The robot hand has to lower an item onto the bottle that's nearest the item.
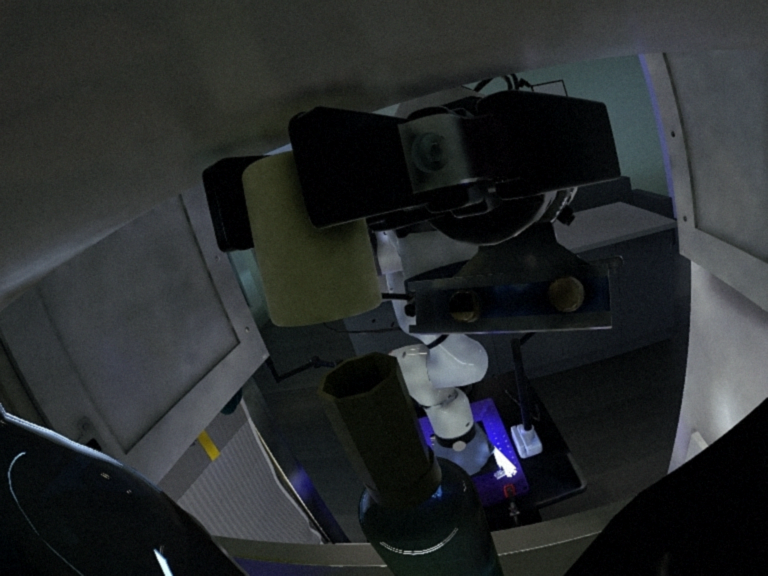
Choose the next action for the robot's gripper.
Tilt the item's tail end 10° left and 10° to the near side, pivoting on its leading end. Shift the item 0.11 cm right and 0.16 cm to the near side. Then slide it straight on.
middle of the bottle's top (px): (357, 374)
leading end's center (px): (327, 314)
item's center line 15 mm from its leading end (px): (315, 248)
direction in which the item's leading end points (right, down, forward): [0.17, 0.98, 0.10]
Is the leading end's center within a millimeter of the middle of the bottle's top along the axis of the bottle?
no
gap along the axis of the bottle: 1.60 cm
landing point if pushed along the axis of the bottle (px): (351, 373)
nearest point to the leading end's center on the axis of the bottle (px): (333, 314)
